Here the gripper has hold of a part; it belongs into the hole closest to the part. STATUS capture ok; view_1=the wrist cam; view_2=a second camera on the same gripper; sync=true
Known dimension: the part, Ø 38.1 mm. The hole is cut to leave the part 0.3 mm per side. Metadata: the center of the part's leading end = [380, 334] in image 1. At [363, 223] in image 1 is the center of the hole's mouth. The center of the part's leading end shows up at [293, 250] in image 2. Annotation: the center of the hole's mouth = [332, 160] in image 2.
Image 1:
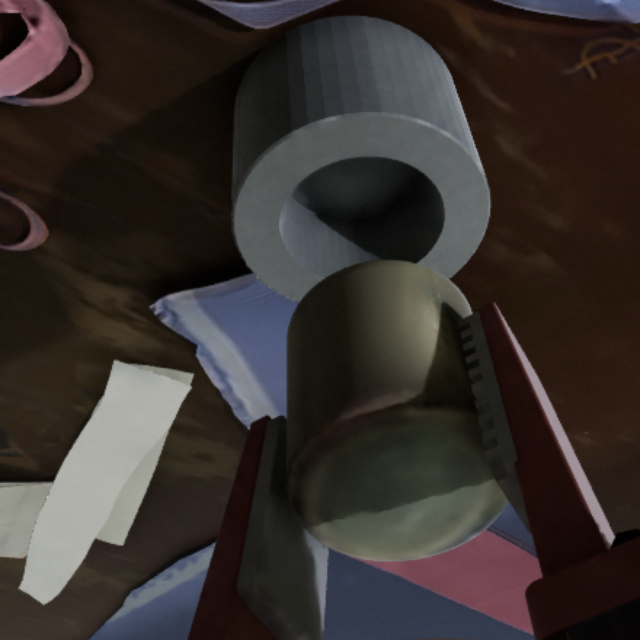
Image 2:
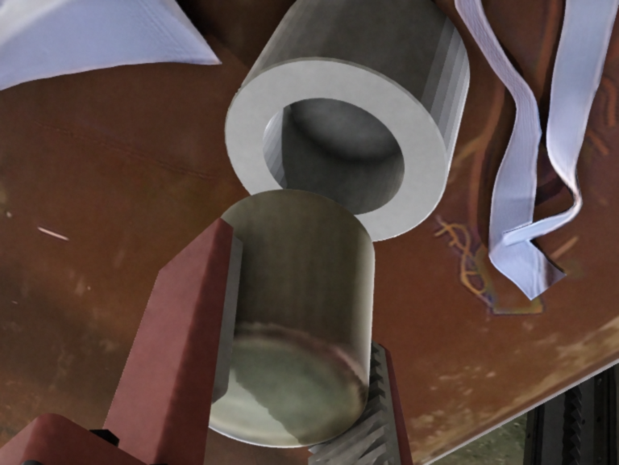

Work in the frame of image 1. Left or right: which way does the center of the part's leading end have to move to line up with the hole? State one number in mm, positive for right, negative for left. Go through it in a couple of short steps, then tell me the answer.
Leading end at [380, 334], hole at [363, 223]
Gap along the axis ≈ 34.2 mm
Pushed straight in, it lands at [364, 225]
Its miss has a component of 0.7 px right
Scale that way ≈ 4.26 px/mm
Offset = 0.7 / 4.26 = 0.2 mm
=> -0.2

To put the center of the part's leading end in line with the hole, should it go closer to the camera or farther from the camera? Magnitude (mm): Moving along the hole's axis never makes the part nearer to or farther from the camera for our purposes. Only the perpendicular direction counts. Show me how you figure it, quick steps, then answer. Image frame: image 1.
Image 1: leading end at [380, 334], hole at [363, 223]
Image 2: leading end at [293, 250], hole at [332, 160]
Let g be the gap along the axis, d the offset away from image 1's camera, and s the offset to the right in image 1
s ≈ 0.2 mm
In image 1 it looks 22.9 mm out along the axis: 0.66 g + 0.75 d = 22.9
In image 2 it looks -0.3 mm across the axis (right is positive): -0.77 d + 0.63 s = -0.3
Solving: g = 34.1 mm, d = 0.6 mm
=> 0.6 mm closer

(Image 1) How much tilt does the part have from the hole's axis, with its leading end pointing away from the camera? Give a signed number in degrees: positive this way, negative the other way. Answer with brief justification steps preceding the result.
Leading end at [380, 334]
30 mm back along its center line: [397, 440]
If it were straight, that would be at [400, 461]
The difference has a component of 18.1 px closer to the camera
At about 3.18 px/mm, that's 18.1 / 3.18 = 5.7 mm
Its back end leans asin(5.7 / 30) = 11° that way, so its leading end points farther from the camera
=> 11

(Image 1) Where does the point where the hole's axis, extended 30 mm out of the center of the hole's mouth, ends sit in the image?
[377, 318]

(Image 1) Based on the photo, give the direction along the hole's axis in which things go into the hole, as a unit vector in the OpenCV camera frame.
[-0.12, -0.68, 0.73]

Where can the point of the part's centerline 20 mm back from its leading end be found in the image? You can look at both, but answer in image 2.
[282, 313]

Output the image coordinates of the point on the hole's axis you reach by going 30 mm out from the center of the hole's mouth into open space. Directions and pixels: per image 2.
[299, 238]

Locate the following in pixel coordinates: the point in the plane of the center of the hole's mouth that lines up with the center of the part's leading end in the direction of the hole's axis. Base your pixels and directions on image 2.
[330, 161]
